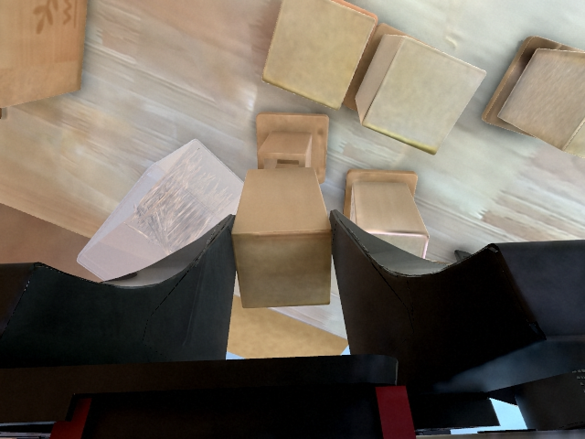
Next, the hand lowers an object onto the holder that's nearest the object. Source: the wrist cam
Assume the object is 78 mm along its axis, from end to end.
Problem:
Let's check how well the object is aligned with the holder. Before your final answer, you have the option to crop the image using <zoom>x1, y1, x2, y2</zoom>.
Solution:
<zoom>160, 100, 370, 310</zoom>
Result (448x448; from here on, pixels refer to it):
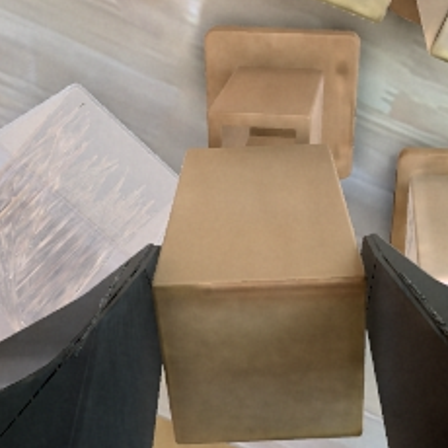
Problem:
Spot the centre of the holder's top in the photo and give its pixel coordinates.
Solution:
(258, 161)
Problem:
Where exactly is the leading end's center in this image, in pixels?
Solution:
(261, 211)
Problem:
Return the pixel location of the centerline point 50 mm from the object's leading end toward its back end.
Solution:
(263, 297)
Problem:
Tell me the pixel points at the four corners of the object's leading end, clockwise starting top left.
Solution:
(185, 148), (329, 142), (329, 268), (198, 274)
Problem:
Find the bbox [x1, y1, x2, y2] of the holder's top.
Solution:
[205, 110, 311, 210]
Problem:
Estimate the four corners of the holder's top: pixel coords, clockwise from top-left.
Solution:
(205, 110), (311, 115), (308, 210), (209, 204)
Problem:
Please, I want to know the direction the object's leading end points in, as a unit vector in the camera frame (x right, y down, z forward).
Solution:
[-0.04, -0.47, 0.88]
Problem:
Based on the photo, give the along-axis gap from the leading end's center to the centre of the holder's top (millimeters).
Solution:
7.0 mm
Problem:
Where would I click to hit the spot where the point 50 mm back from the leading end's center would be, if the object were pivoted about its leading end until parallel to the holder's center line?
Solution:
(230, 302)
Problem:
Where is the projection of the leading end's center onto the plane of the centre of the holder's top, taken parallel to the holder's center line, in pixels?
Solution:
(264, 201)
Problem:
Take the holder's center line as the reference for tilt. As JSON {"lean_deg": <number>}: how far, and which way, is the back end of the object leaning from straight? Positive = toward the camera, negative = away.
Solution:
{"lean_deg": 5}
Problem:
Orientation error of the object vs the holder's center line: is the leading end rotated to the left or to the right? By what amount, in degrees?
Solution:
Left, 8°
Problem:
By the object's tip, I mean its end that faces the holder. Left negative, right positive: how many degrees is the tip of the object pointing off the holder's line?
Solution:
-8°
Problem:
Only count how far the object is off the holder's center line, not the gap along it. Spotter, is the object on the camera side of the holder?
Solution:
No
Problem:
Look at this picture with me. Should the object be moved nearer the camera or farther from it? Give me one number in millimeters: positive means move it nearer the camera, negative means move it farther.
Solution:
+12.1 mm
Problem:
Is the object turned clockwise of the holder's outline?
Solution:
No.
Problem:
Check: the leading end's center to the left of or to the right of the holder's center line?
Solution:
Right
